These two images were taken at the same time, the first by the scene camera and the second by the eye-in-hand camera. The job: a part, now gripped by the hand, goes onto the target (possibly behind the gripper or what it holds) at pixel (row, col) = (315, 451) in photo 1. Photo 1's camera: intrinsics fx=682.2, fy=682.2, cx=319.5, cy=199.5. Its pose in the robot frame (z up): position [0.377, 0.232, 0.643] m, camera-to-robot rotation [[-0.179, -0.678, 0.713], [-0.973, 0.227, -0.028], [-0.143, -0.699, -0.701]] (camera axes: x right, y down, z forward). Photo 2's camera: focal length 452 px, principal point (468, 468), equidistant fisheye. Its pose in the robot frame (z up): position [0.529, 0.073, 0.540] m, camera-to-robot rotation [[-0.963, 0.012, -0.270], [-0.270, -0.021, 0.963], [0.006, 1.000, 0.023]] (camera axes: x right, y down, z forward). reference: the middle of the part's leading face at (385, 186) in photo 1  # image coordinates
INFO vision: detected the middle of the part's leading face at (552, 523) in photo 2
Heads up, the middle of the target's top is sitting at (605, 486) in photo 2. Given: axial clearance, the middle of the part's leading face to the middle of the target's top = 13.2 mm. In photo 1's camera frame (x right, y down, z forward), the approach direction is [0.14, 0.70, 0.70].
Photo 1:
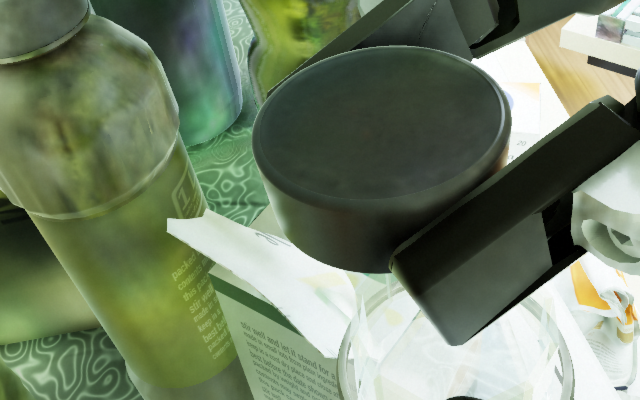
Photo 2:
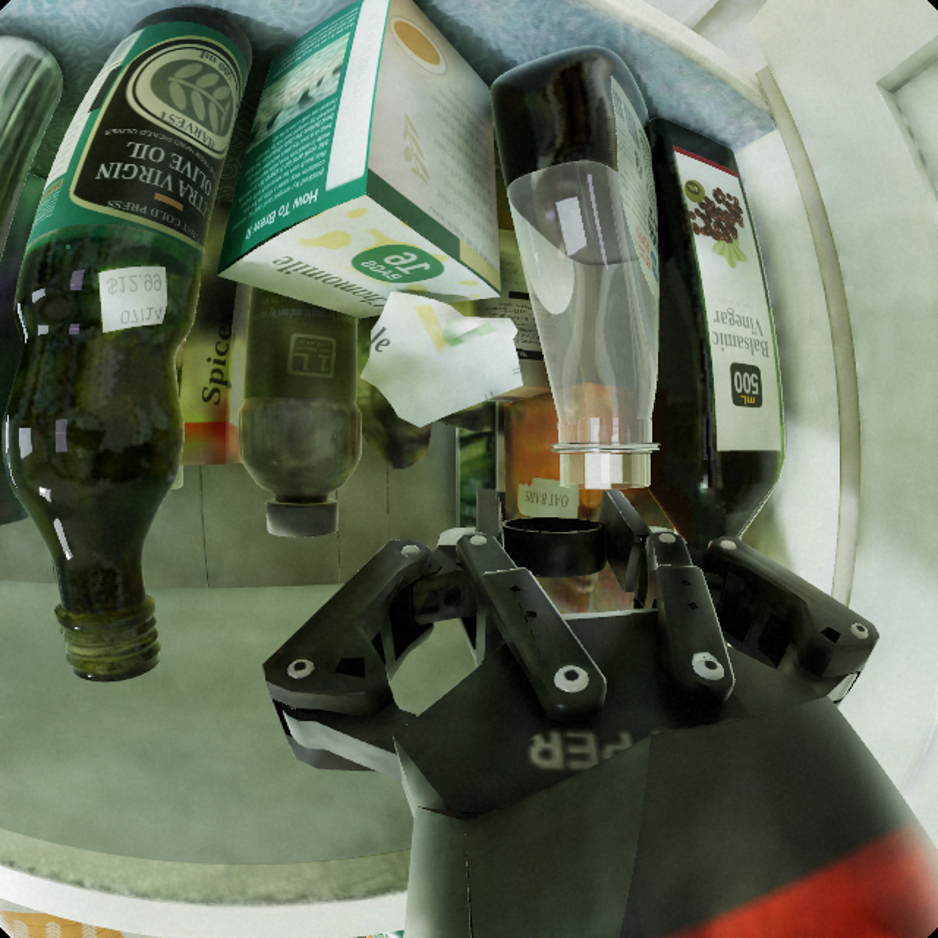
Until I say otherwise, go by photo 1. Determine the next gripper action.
Shift the part 9.3 mm to the right and 17.3 mm toward the viewer. Then push it straight on.
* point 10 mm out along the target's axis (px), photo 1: (450, 277)
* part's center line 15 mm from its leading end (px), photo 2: (552, 563)
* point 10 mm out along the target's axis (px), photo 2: (605, 513)
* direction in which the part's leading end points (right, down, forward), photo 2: [-0.01, -1.00, -0.03]
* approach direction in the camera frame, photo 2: [-0.01, -1.00, -0.02]
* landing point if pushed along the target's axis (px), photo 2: (553, 486)
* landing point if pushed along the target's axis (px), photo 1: (391, 238)
